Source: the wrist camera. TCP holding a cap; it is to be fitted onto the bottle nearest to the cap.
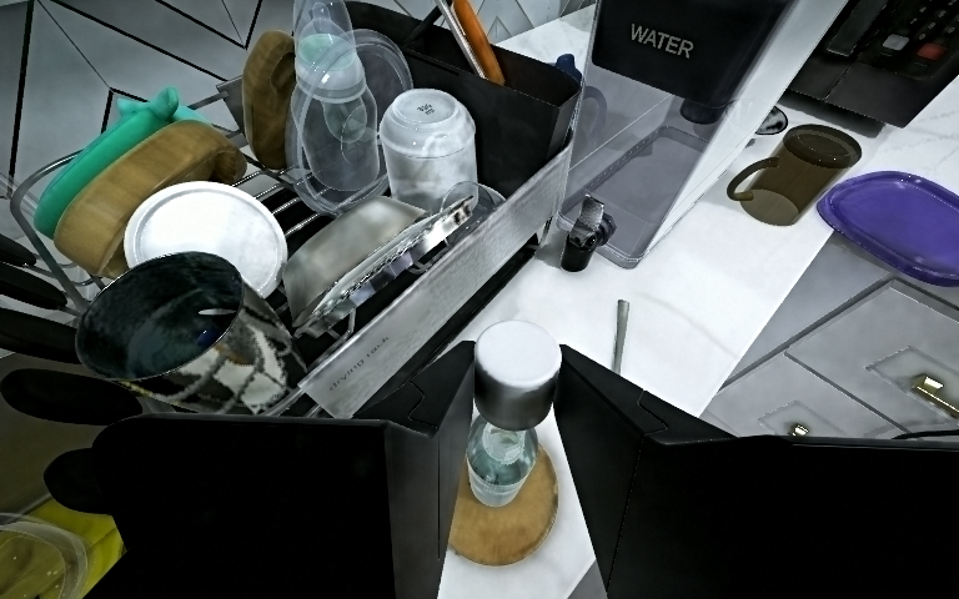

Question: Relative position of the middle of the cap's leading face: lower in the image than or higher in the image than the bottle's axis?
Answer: Lower
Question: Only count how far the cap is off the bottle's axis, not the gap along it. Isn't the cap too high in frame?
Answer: No
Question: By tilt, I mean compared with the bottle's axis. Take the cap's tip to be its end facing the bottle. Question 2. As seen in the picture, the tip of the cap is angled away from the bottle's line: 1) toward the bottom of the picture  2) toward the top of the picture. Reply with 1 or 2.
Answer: 1
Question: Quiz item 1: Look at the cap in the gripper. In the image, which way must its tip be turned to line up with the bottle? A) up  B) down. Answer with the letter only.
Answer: A
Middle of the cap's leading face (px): (512, 395)
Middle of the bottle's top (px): (505, 430)
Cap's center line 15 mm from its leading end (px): (516, 363)
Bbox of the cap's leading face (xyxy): [473, 364, 551, 432]
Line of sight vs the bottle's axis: 15 degrees
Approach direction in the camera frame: [0.00, 0.56, 0.83]
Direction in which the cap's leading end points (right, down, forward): [0.00, 0.75, 0.67]
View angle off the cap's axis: 34 degrees
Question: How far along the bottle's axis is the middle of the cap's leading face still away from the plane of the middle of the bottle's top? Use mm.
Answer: Hard to tell when looking along the axis: about 55 to 73 mm. A look from the side would help.
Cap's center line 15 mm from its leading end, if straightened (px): (516, 375)
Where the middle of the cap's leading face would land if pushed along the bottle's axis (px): (502, 441)
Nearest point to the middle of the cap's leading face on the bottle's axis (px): (516, 380)
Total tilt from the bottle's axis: 14 degrees
